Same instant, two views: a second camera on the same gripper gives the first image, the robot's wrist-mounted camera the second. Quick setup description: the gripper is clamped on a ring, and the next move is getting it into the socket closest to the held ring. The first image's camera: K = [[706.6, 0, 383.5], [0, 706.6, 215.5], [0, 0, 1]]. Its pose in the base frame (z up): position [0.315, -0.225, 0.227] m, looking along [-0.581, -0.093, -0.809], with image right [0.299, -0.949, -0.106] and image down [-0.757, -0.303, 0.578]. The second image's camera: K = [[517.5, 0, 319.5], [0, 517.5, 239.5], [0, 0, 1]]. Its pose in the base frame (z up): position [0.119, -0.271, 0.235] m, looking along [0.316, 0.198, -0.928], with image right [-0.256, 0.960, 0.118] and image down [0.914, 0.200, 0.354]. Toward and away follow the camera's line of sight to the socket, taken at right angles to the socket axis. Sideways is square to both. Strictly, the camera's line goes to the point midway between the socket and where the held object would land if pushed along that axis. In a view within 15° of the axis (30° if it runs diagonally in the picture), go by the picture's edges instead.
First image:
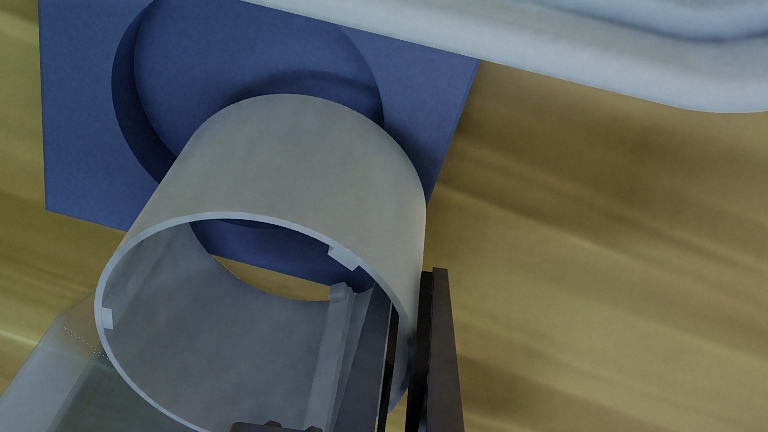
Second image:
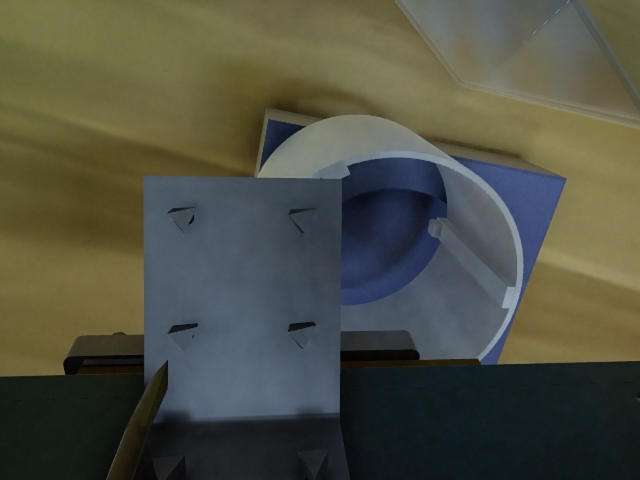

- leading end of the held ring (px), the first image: (300, 210)
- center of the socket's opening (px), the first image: (247, 118)
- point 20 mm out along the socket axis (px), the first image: (228, 151)
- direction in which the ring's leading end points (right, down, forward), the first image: [0.09, -0.56, 0.82]
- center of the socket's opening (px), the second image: (386, 283)
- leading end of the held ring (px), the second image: (351, 219)
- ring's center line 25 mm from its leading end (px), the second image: (363, 242)
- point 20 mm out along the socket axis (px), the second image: (398, 305)
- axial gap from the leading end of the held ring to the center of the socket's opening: 2.7 mm
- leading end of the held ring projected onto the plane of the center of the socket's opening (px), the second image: (350, 217)
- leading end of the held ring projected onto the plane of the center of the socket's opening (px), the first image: (301, 205)
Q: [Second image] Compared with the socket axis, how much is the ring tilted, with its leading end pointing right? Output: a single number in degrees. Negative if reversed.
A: +1
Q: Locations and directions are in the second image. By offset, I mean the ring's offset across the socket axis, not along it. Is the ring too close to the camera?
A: Yes.
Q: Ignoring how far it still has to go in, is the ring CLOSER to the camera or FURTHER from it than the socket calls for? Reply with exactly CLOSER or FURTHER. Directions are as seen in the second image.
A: CLOSER
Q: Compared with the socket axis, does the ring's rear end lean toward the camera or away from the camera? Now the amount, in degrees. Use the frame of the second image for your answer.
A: away, 1°
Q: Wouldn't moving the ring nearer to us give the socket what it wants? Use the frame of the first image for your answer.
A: Yes
